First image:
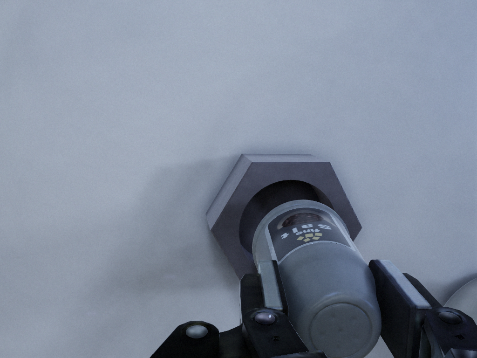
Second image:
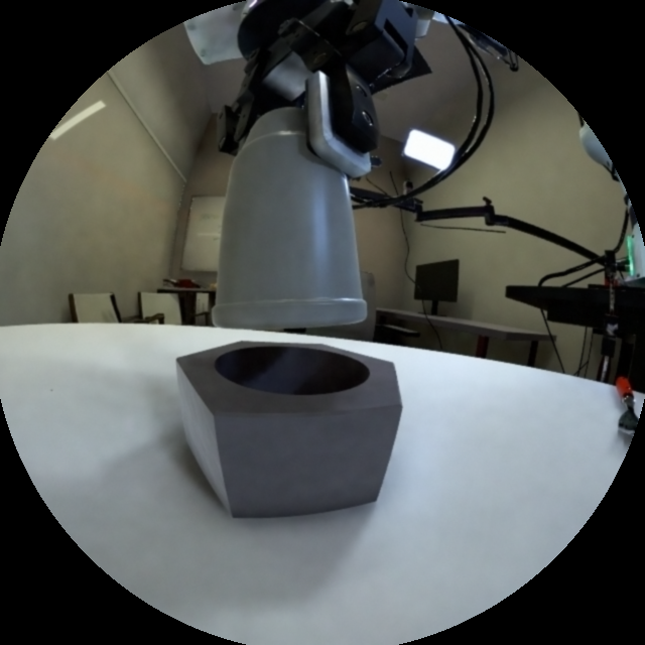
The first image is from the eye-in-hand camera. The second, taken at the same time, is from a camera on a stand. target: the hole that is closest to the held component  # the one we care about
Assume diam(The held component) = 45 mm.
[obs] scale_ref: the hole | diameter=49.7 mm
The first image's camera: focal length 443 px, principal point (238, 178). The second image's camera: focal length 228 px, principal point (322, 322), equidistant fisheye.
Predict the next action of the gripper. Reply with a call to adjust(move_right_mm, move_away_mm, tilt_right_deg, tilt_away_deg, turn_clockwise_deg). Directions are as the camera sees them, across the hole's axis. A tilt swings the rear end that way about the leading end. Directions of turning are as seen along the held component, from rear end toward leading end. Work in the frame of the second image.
adjust(1.5, 4.0, 6, -3, 0)
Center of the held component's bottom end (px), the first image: (300, 245)
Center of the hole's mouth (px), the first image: (288, 229)
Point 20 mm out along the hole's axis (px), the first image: (300, 242)
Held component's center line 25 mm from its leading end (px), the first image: (310, 268)
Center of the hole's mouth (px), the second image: (292, 363)
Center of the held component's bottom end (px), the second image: (289, 322)
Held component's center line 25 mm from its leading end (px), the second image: (287, 240)
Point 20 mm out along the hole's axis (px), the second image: (296, 300)
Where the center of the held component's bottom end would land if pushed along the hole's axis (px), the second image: (287, 366)
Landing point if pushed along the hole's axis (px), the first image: (292, 236)
